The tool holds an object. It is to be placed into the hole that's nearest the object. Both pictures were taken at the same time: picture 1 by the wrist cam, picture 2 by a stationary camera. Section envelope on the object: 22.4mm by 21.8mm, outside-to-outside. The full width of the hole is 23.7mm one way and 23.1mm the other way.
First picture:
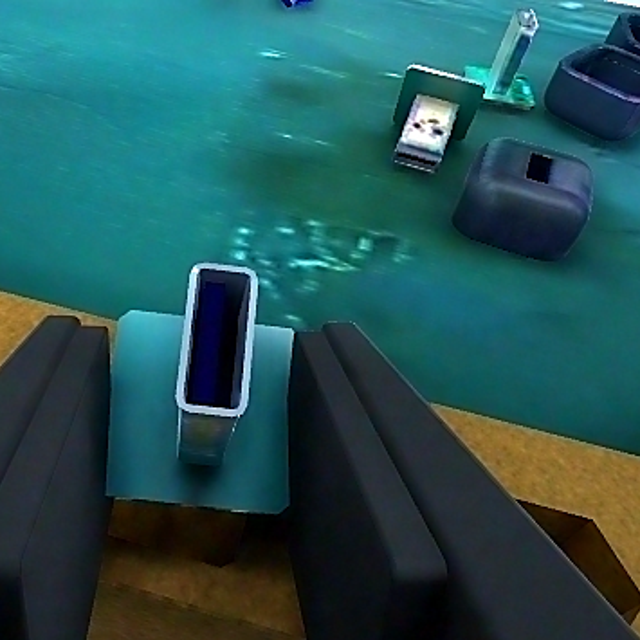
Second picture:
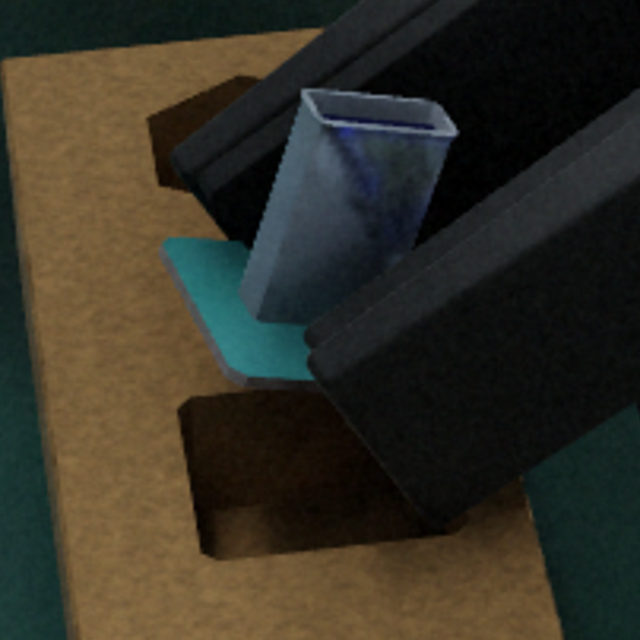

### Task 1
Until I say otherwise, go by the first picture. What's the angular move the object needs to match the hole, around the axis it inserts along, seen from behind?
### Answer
11 degrees clockwise

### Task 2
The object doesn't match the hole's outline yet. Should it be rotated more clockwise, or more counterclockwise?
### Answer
It should be rotated more clockwise.

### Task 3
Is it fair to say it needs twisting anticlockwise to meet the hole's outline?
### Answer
No

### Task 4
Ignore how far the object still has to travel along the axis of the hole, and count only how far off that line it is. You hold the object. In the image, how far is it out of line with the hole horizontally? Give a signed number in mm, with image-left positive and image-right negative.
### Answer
-3 mm

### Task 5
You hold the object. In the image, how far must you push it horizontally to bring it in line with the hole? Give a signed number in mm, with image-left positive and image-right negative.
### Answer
+3 mm

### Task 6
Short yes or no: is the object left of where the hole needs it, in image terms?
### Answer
No

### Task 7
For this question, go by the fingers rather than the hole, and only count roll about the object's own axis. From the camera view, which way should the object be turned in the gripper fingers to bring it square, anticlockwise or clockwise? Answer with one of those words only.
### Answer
anticlockwise

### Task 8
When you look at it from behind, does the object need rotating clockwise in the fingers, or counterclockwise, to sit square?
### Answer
counterclockwise

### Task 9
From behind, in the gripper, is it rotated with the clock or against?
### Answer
with

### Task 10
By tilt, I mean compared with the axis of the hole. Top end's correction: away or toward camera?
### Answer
away
